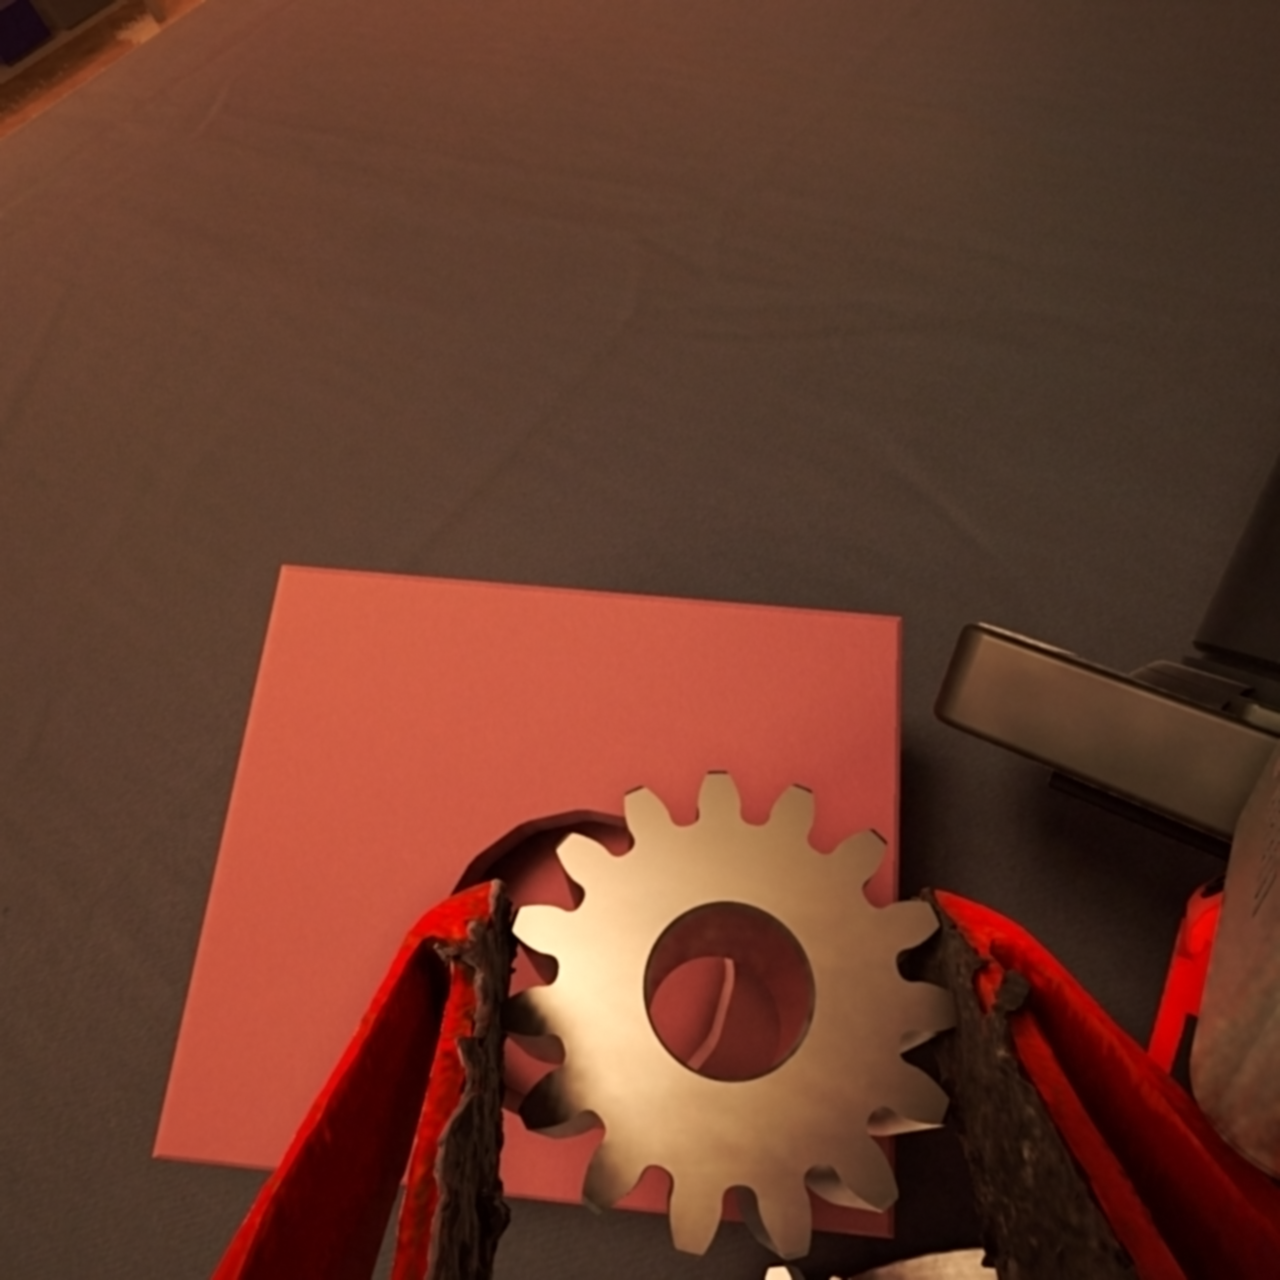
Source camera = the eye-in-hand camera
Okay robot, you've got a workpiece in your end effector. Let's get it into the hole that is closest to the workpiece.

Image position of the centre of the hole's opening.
[581, 963]
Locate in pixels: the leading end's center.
[714, 1025]
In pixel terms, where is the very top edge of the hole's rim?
[584, 809]
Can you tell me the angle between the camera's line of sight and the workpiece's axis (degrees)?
7.9
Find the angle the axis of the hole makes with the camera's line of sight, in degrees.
4.3
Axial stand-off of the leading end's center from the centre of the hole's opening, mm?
Can't tell exactly from nearly end-on: roughly 23 to 39 mm. A look from the side would settle it.
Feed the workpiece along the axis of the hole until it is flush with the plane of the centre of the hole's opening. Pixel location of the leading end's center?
[701, 1007]
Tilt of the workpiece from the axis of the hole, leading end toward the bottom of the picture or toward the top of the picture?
Down
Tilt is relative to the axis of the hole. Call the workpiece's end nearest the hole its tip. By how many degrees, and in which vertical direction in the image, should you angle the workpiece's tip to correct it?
12.1° up
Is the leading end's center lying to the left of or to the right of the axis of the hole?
Right
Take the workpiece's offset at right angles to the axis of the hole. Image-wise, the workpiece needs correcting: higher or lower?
Higher
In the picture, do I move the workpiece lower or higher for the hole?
Move it higher in the picture.
